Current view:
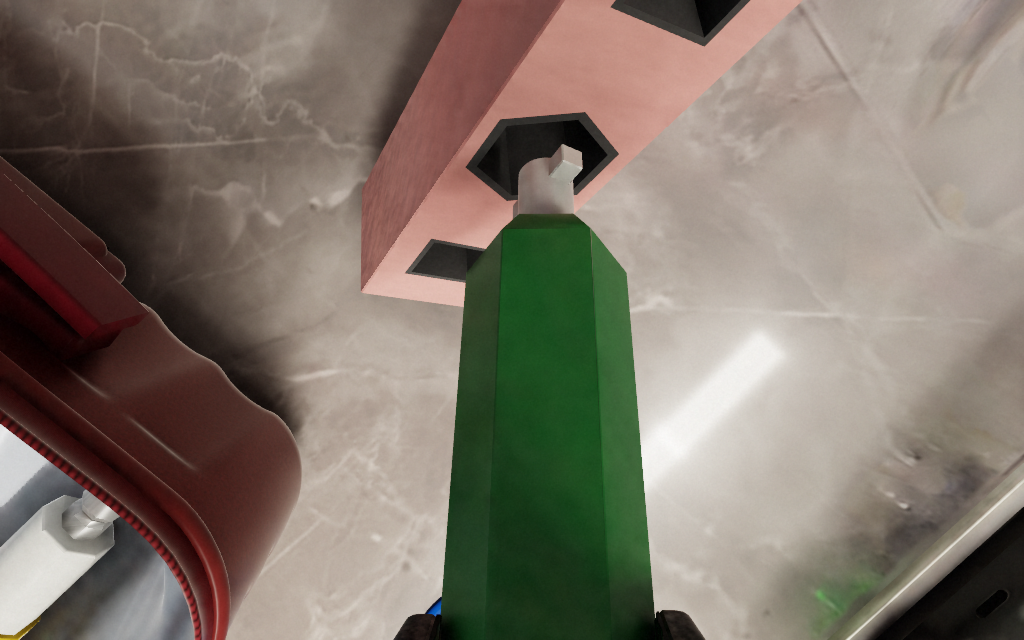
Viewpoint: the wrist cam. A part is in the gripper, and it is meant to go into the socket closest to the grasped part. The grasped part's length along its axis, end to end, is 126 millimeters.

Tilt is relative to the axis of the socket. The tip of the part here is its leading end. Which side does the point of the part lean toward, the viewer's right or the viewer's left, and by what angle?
The viewer's right, 5°
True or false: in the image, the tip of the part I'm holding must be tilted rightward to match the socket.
False
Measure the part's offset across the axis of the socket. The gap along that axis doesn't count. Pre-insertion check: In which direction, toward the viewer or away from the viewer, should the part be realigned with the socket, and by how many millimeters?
Away from the viewer, 10.6 mm
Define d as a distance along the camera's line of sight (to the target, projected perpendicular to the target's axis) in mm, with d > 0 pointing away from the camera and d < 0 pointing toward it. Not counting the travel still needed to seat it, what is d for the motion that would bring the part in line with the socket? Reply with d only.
10.6
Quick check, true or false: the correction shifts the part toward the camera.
False
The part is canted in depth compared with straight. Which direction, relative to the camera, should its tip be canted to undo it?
Toward the camera
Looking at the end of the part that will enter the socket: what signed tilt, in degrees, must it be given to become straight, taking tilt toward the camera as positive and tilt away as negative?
9°
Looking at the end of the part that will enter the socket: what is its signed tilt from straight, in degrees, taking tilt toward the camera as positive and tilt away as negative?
-9°
